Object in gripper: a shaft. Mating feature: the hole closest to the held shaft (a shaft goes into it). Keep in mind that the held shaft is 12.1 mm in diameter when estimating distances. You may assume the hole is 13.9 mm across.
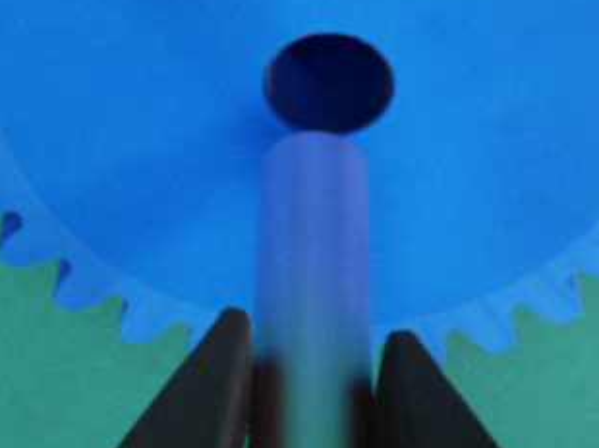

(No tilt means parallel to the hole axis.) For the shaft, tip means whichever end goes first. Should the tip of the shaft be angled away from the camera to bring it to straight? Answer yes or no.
yes

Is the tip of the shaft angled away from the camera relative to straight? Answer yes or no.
no

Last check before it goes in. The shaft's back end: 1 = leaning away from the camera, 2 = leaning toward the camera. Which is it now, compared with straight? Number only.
1

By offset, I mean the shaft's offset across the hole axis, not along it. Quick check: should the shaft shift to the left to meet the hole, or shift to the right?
It should shift to the right.

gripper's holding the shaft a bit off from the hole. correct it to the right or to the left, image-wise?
to the right

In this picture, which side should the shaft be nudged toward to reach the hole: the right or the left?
It should be nudged toward the right.

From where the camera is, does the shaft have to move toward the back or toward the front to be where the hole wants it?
front
